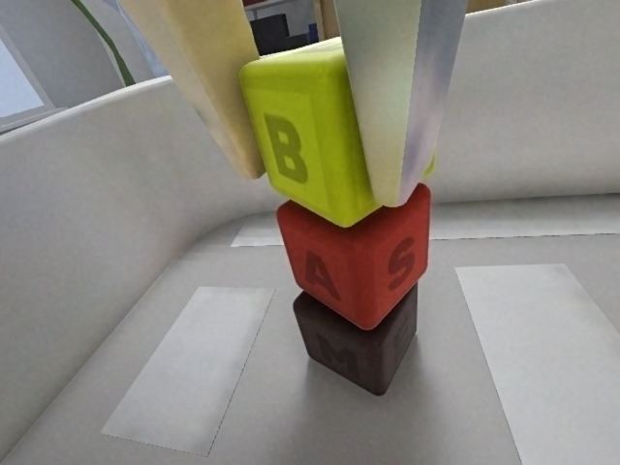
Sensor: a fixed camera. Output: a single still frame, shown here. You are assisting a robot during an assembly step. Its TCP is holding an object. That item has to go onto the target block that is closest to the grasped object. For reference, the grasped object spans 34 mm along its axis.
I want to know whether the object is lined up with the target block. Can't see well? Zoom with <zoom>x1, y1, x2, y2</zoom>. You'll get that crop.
<zoom>200, 50, 480, 330</zoom>
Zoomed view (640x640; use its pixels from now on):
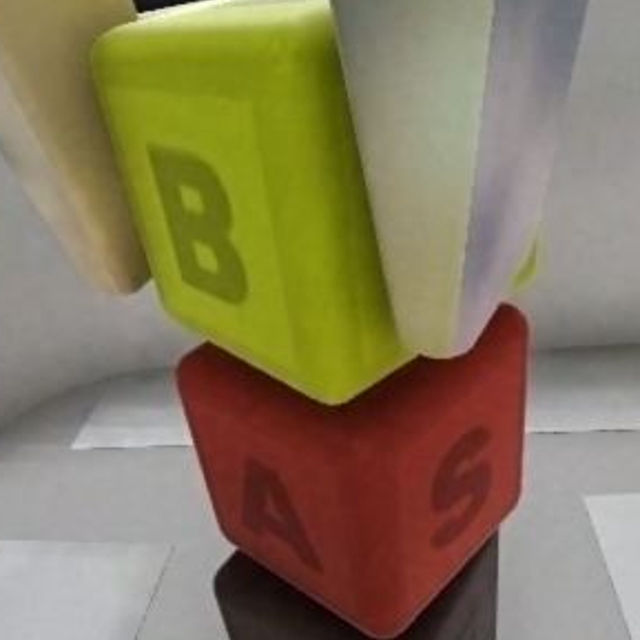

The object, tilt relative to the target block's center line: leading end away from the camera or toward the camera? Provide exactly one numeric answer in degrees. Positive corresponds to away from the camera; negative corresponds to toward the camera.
1

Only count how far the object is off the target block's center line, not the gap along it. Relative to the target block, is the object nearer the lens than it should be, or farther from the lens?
Farther

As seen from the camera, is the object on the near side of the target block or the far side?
far

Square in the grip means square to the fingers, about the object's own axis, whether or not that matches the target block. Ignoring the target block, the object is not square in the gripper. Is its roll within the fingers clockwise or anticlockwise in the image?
Clockwise

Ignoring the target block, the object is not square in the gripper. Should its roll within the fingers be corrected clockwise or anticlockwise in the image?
Anticlockwise

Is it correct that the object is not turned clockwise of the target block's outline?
No

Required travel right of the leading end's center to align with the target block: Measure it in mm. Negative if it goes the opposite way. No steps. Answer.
-0.2

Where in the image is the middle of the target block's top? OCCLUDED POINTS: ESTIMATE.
(342, 329)

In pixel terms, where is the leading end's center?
(341, 307)

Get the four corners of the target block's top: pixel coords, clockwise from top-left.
(168, 356), (330, 259), (529, 300), (362, 439)

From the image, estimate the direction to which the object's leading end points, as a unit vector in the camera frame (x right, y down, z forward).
[0.18, 0.79, 0.59]

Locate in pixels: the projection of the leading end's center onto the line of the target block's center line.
(340, 310)

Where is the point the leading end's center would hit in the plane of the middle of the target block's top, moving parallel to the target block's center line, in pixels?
(343, 325)
